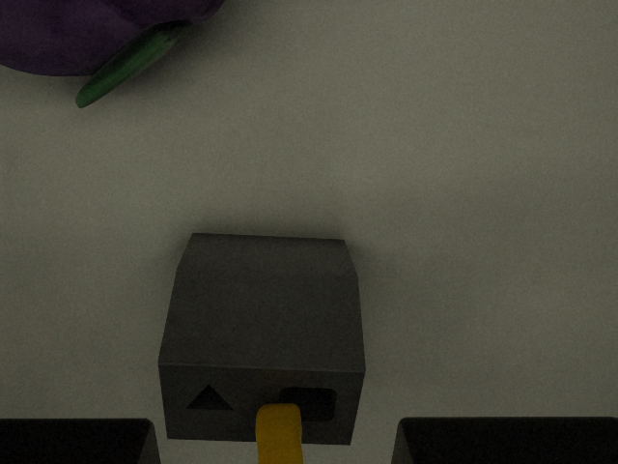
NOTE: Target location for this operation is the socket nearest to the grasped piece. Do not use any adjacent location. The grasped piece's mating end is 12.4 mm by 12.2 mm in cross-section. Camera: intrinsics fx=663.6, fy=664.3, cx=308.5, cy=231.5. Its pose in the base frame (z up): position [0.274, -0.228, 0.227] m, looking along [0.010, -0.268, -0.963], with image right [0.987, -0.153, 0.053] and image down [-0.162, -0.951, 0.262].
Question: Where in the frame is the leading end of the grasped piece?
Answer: (280, 411)

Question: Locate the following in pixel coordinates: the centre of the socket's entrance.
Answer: (307, 404)

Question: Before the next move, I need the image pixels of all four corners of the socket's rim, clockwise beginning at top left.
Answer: (279, 386), (338, 388), (332, 422), (277, 420)

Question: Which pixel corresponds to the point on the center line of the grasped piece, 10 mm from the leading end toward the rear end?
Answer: (280, 445)

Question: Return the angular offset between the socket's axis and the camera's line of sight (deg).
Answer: 56 degrees

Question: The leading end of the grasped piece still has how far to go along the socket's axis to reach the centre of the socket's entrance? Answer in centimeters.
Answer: 0.19 cm

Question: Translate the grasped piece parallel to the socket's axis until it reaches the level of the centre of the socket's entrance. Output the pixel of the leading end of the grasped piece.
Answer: (280, 405)

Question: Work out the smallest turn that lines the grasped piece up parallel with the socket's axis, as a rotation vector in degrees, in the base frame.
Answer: [-1, -1, 0]

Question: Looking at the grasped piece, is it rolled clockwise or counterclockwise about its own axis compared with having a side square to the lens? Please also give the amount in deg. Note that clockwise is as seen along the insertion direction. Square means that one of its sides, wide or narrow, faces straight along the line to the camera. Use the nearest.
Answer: counterclockwise, 5 degrees

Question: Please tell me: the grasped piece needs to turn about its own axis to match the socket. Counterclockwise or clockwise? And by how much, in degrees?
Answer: clockwise, 7 degrees

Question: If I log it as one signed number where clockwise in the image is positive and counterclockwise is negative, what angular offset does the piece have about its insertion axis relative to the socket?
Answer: -7°

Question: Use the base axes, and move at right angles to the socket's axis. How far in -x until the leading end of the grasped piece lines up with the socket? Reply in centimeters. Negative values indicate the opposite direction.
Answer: -0.72

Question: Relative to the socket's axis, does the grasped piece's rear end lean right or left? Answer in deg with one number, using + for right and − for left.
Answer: +1

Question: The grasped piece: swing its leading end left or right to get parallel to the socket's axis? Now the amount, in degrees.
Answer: right, 1 degree

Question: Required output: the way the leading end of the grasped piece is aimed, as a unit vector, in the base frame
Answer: [0.09, 0.44, -0.89]

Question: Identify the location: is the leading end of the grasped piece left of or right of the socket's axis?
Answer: left

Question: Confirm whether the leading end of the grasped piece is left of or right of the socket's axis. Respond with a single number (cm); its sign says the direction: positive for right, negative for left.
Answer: -0.72

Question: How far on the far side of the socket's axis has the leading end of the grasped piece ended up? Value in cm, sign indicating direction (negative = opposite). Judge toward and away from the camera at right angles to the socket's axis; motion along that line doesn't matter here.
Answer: +0.04

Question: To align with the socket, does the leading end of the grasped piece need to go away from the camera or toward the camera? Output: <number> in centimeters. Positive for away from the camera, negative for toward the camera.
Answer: -0.04

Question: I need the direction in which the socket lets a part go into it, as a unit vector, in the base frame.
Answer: [0.11, 0.42, -0.90]
